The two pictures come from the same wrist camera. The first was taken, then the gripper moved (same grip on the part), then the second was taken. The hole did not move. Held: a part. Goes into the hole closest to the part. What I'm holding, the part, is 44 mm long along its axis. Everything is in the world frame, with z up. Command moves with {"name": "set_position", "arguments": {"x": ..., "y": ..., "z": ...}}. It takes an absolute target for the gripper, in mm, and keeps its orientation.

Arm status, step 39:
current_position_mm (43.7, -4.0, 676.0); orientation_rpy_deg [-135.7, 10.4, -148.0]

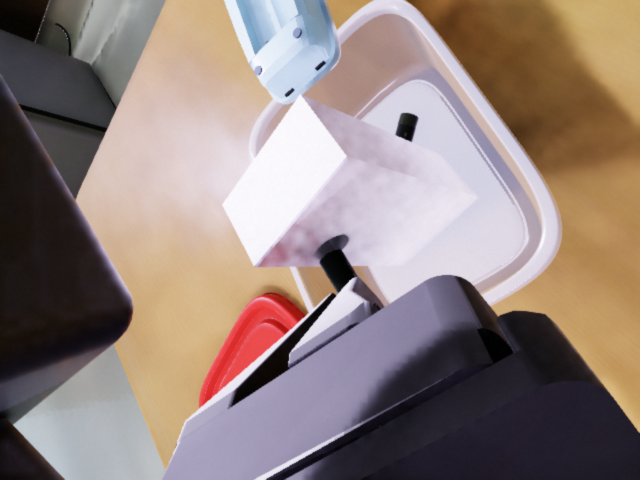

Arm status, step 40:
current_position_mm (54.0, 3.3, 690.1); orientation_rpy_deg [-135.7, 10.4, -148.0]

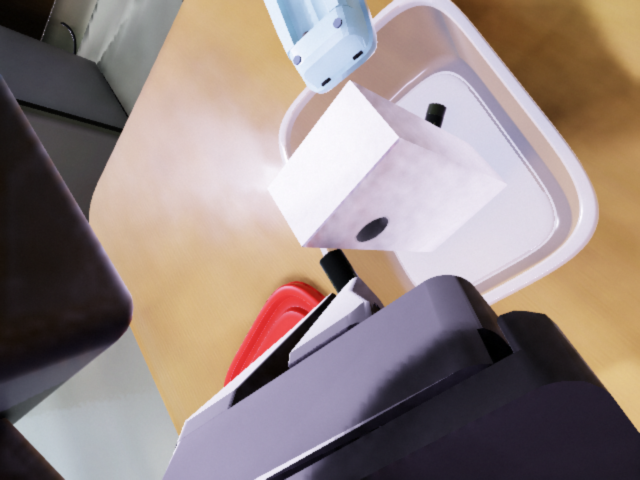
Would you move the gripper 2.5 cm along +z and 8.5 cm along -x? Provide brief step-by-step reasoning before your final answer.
Now at (54.0, 3.3, 690.1)
Move by (-85.0, 0.0, 25.0)
x: 54.0 - 85.0 = -31.0
y: 3.3 + 0.0 = 3.3
z: 690.1 + 25.0 = 715.1
Final answer: {"name": "set_position", "arguments": {"x": -31.0, "y": 3.3, "z": 715.1}}
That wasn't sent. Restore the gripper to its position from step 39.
{"name": "set_position", "arguments": {"x": 43.7, "y": -4.0, "z": 676.0}}
